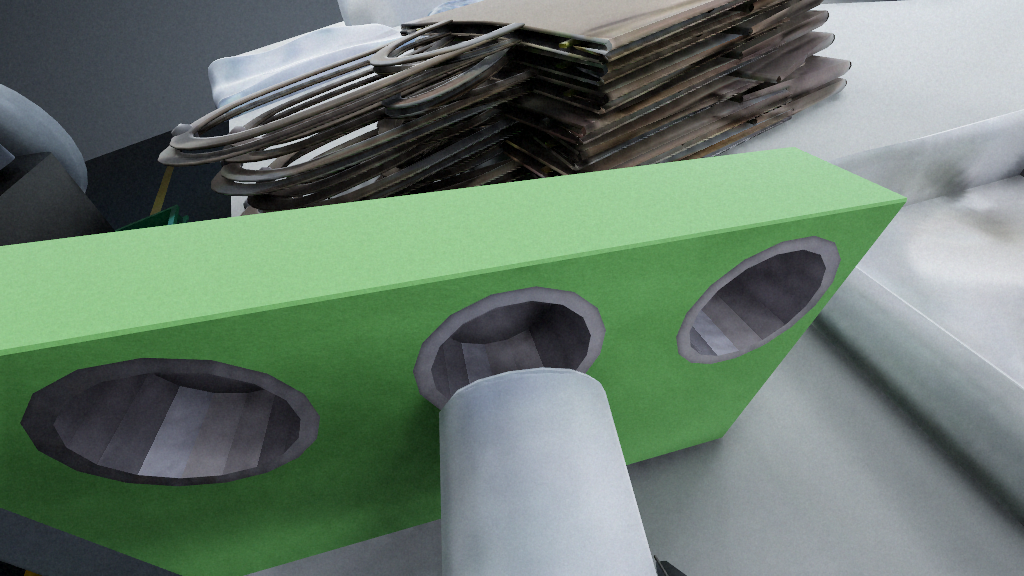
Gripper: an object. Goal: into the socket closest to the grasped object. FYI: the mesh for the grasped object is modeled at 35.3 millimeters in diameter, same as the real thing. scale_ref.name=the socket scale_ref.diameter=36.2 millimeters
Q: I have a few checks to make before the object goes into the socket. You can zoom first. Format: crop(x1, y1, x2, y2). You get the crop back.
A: crop(340, 206, 710, 576)
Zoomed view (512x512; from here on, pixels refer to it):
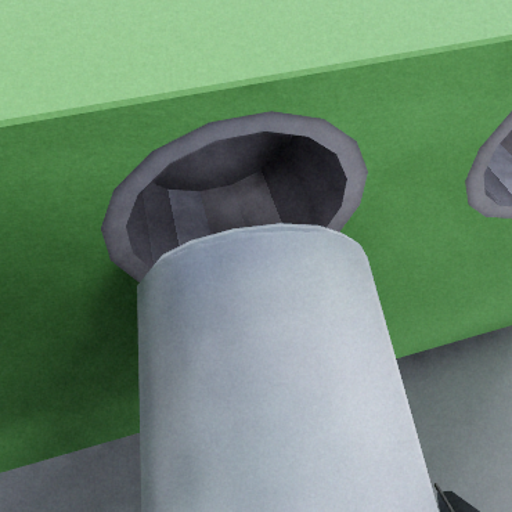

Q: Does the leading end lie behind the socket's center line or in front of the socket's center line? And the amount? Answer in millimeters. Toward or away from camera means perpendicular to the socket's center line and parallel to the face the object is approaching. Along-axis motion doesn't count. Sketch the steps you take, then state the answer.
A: Leading end at [251, 263], socket at [241, 215]
Gap along the axis ≈ 6.3 mm
Pushed straight in, it lands at [241, 231]
Its miss has a component of 15.3 px away from the viewer
Scale that way ≈ 3.51 px/mm
Offset = 15.3 / 3.51 = 4.4 mm
=> behind, 4.4 mm

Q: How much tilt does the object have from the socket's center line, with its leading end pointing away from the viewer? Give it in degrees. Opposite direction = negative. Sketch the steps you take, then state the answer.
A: If it were straight, the object would be seen about 60° from end-on
It's seen about 72° from end-on
Its rear end leans 72 - 60 = 12° away from the viewer, so its leading end points toward the viewer
=> -12

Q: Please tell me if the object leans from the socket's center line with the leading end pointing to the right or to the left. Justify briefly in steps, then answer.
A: Leading end at [251, 263]
20 mm back along its center line: [272, 406]
If it were straight, that would be at [292, 393]
The difference has a component of 23.8 px to the left
At about 7.47 px/mm, that's 23.8 / 7.47 = 3.2 mm
Its rear end leans asin(3.2 / 20) = 9° that way, so its leading end points to the right
=> right

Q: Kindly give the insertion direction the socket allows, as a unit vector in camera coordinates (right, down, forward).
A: [-0.25, -0.64, 0.72]

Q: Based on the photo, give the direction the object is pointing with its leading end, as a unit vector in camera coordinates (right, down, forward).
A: [-0.13, -0.82, 0.56]

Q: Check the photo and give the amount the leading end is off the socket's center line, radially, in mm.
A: 4.4 mm
